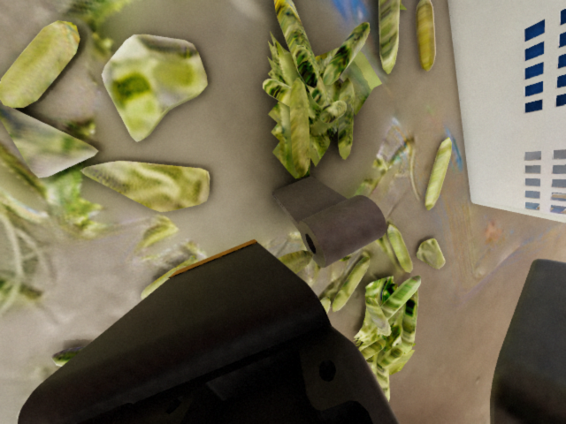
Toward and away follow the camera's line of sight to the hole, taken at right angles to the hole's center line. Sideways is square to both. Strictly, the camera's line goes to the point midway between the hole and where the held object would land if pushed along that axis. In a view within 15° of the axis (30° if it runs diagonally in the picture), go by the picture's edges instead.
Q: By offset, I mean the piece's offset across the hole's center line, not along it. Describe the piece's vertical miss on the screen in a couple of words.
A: Too far down
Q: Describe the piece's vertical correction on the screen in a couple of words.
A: Move it up
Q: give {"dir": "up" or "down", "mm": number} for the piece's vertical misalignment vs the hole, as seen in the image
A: {"dir": "down", "mm": 5.4}
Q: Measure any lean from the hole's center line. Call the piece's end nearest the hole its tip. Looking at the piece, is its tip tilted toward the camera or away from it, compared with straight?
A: toward
